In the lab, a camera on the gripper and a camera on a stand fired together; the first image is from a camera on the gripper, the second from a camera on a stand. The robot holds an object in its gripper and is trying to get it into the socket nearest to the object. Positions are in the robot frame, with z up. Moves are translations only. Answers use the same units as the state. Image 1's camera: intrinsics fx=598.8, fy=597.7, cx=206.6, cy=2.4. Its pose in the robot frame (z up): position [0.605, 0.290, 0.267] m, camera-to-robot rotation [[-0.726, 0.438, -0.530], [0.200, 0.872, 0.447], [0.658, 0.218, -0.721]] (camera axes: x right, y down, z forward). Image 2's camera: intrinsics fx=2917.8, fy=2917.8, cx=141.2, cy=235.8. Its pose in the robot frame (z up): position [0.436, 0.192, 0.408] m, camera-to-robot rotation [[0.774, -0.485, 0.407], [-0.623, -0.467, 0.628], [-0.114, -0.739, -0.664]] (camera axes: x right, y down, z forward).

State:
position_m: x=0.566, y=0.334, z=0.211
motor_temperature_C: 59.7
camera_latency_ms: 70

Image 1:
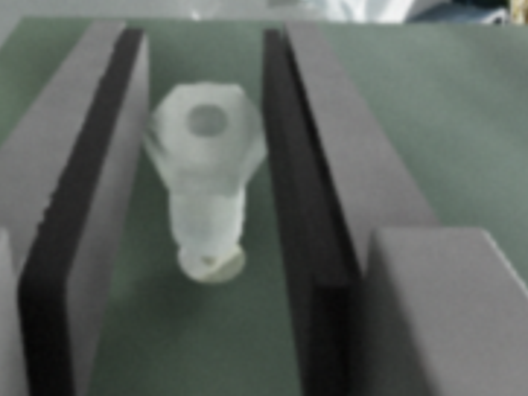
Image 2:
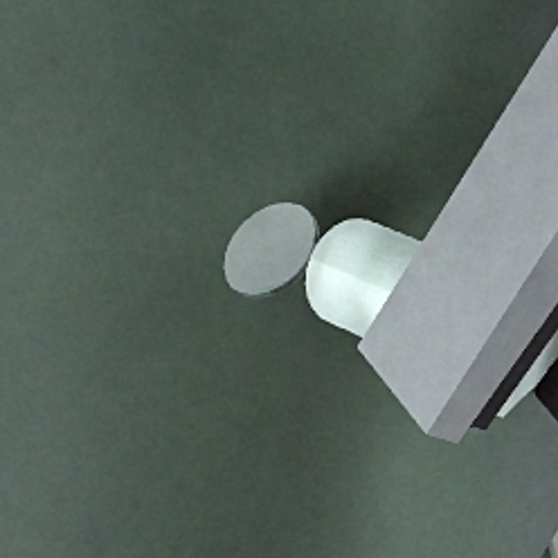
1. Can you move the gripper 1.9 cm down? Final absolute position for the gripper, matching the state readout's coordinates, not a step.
x=0.566, y=0.334, z=0.192
